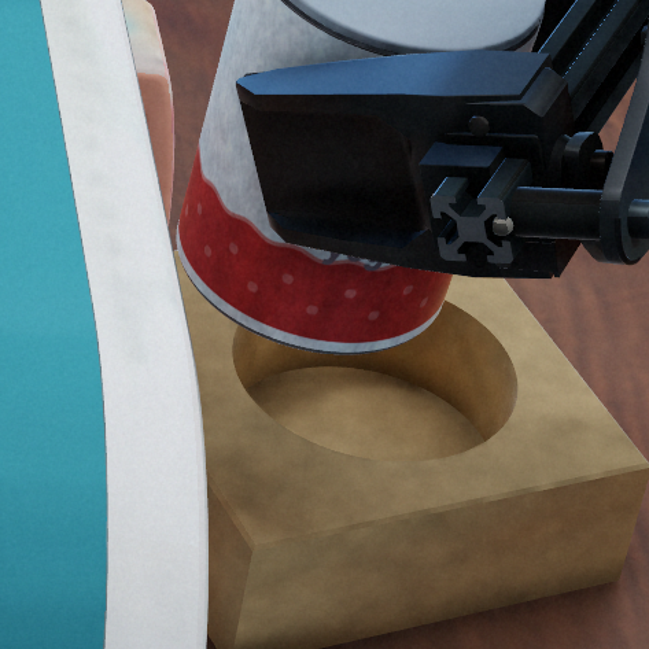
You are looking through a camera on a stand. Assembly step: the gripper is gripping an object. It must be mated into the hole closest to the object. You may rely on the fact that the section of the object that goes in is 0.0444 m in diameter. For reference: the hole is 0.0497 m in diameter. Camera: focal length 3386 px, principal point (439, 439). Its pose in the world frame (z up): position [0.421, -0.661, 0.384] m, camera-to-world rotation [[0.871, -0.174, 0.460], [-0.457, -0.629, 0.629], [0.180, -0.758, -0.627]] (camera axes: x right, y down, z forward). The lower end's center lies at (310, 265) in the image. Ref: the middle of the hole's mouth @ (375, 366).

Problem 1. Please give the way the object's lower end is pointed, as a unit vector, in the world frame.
[-0.05, 0.06, -1.00]

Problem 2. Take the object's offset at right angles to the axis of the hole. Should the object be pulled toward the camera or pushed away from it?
pushed

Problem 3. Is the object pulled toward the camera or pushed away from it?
pulled

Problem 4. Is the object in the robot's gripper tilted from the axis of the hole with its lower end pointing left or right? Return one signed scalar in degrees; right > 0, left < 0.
-5

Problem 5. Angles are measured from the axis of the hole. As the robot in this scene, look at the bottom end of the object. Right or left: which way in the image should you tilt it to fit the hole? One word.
right

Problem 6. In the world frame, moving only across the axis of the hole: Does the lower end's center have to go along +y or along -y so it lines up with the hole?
+y

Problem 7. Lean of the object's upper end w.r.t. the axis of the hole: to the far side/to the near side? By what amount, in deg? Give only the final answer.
near side, 1°

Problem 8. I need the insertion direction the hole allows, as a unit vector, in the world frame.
[0.00, 0.00, -1.00]

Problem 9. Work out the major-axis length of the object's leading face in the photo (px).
276 px

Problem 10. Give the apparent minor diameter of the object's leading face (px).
168 px

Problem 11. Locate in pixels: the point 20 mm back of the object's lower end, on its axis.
(339, 168)

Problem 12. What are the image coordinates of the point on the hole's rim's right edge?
(517, 396)

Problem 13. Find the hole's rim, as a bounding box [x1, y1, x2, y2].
[232, 277, 517, 461]

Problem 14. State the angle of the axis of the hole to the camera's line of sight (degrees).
52°

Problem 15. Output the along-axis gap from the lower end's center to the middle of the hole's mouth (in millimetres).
35.2 mm

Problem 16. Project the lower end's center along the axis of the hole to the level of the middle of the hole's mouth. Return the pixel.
(277, 433)
